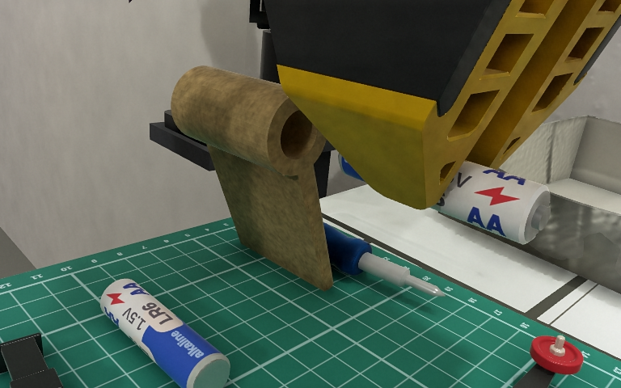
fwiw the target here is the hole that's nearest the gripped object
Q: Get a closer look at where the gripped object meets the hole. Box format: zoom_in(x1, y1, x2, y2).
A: zoom_in(250, 0, 560, 310)
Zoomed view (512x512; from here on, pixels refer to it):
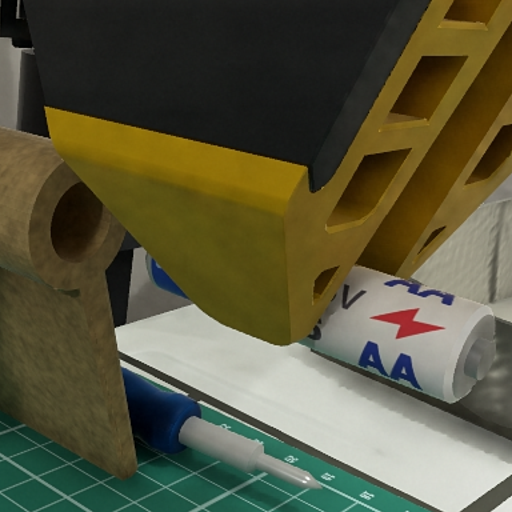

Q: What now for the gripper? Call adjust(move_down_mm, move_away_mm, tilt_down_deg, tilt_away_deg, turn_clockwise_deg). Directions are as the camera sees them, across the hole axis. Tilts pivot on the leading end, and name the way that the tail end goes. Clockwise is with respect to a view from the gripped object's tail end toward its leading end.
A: adjust(0.5, 4.1, -1, 0, 0)
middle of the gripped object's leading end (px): (169, 248)
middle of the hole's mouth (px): (81, 222)
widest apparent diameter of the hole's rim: 85 px
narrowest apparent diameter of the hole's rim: 57 px
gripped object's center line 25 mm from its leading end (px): (304, 296)
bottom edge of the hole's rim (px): (68, 262)
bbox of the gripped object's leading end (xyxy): [142, 209, 195, 287]
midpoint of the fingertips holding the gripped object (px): (301, 321)
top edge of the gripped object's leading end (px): (183, 210)
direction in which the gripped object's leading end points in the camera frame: [-0.71, -0.32, 0.63]

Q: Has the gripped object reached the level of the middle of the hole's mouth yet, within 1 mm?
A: no
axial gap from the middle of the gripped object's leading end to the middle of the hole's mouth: 23.3 mm
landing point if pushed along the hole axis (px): (67, 215)
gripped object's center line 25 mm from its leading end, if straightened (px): (306, 293)
